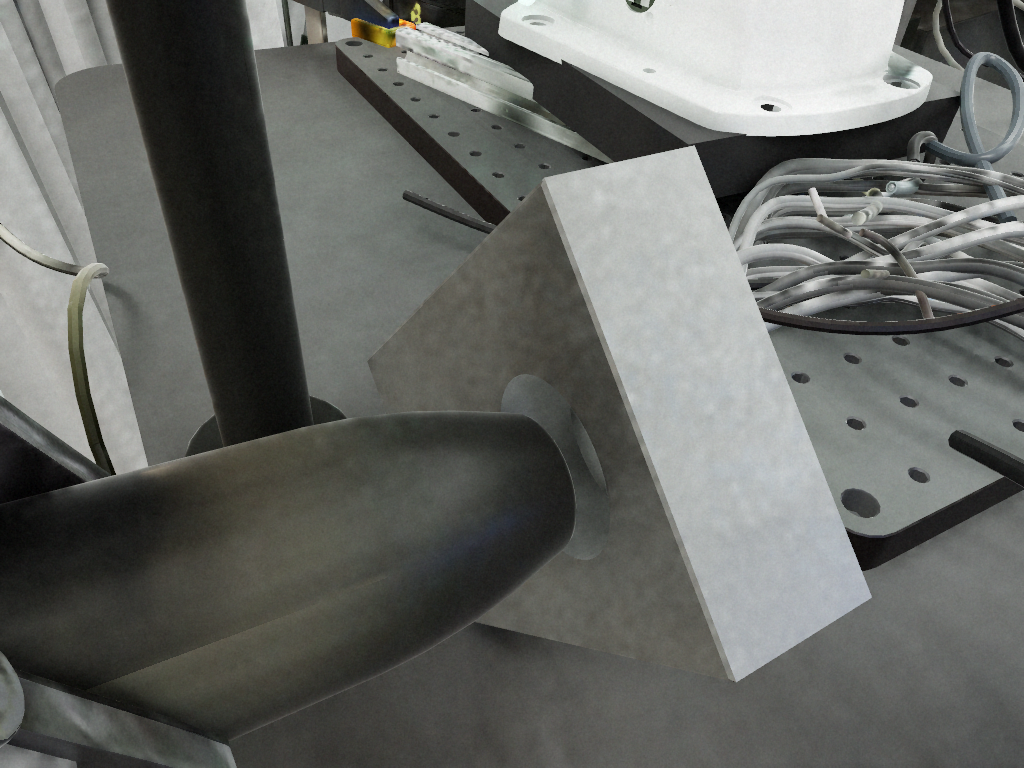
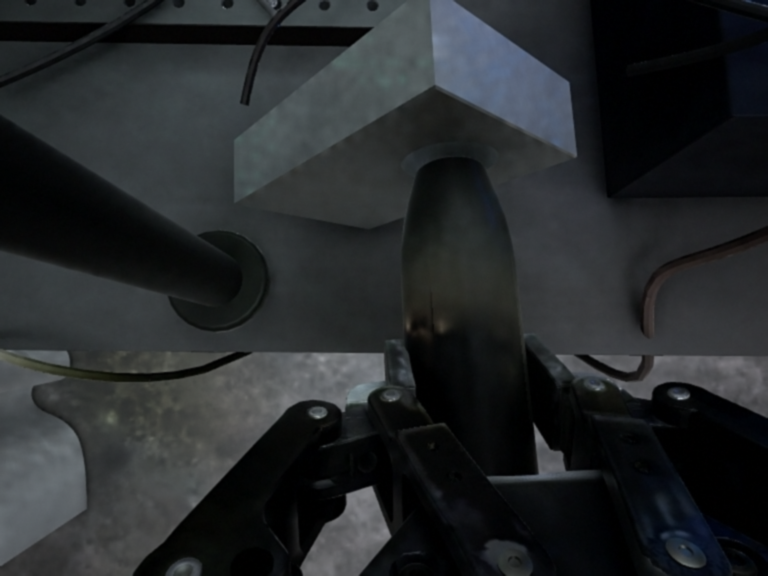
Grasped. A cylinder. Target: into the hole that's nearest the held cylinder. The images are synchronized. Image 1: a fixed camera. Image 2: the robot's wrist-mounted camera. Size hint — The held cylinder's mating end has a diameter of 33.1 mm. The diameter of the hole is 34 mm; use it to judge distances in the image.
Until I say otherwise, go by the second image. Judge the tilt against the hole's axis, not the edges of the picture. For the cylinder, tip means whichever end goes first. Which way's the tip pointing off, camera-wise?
Away from the camera.
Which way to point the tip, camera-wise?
Toward the camera.
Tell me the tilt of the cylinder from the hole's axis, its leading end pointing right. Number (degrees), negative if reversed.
-1
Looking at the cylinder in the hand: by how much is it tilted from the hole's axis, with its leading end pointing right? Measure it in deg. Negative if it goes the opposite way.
-1
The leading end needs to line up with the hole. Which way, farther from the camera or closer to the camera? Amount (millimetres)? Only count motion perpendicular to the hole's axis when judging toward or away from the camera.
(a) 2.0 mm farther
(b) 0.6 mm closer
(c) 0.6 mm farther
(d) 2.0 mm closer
d
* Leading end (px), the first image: (539, 480)
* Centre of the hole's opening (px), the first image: (550, 467)
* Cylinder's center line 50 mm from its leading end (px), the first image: (250, 579)
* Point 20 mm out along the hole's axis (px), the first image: (448, 508)
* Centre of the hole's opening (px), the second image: (449, 162)
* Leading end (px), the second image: (449, 170)
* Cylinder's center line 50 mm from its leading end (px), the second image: (460, 307)
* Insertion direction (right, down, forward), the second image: [-0.05, -0.99, 0.14]
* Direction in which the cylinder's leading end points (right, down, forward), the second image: [-0.04, -0.97, 0.22]
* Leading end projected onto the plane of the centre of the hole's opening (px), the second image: (449, 164)
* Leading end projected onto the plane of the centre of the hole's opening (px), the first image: (550, 476)
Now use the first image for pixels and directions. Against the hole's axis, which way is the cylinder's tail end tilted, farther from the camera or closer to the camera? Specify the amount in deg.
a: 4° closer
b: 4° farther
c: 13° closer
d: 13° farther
a
